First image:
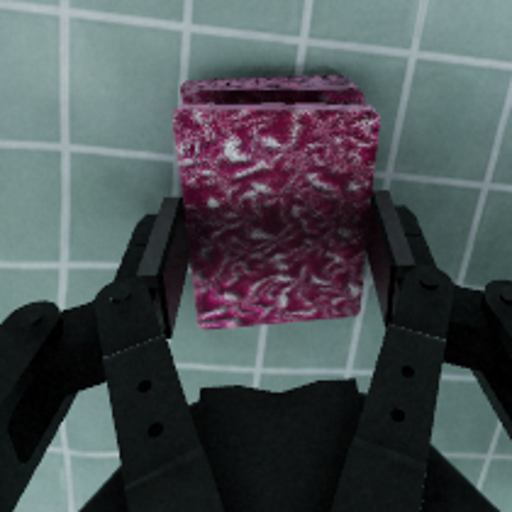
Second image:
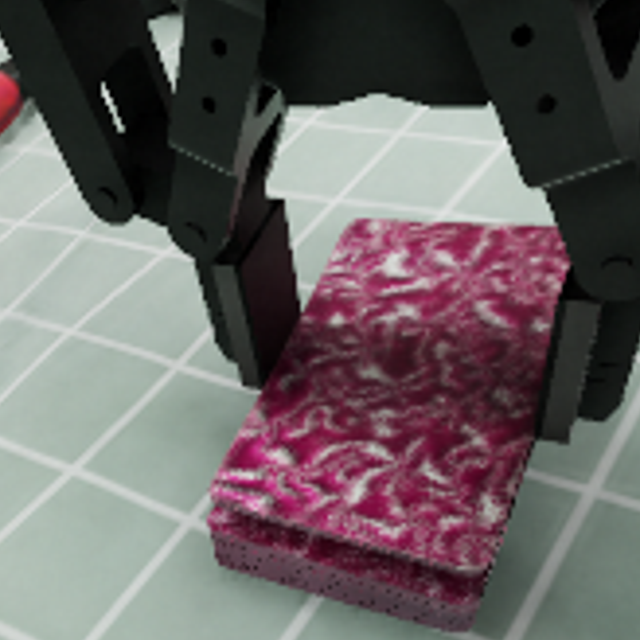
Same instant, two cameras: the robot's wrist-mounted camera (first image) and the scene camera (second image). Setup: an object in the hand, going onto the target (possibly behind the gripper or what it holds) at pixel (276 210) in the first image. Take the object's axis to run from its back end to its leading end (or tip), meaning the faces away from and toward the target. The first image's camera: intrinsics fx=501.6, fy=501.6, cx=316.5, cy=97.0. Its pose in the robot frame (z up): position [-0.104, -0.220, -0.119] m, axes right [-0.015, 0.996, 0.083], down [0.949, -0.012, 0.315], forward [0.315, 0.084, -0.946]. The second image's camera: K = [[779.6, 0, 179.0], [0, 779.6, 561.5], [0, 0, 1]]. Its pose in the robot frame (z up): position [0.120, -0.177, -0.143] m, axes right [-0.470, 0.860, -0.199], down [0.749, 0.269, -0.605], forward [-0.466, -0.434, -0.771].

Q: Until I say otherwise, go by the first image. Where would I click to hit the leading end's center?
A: [278, 221]
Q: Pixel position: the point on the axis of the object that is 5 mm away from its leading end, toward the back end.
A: [278, 231]
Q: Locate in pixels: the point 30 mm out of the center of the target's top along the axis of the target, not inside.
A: [277, 264]
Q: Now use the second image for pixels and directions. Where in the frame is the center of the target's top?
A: [399, 422]
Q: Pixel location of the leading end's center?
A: [406, 376]
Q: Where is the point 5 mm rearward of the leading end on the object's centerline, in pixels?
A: [405, 361]
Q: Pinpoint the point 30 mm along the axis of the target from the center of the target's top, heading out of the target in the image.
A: [401, 311]
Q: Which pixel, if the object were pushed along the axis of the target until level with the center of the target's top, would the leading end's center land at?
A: [405, 414]
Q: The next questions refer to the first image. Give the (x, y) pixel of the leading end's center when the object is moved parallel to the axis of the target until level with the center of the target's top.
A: [277, 203]
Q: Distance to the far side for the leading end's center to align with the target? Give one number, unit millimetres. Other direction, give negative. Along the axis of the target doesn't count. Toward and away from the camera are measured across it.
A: 2.8
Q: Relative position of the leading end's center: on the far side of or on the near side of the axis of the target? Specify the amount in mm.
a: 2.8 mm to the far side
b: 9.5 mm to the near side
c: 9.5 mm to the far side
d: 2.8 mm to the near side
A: d
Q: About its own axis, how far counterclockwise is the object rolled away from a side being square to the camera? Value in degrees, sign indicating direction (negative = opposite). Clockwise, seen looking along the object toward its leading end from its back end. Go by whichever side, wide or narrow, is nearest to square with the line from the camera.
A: 1
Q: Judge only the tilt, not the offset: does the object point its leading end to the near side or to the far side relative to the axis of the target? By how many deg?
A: Near side, 10 deg
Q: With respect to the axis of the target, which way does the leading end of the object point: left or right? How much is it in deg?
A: 0 deg
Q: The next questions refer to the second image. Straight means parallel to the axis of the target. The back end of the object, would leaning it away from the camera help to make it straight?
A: Yes
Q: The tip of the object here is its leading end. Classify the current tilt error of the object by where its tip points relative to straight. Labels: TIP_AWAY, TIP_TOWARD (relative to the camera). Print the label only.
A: TIP_AWAY
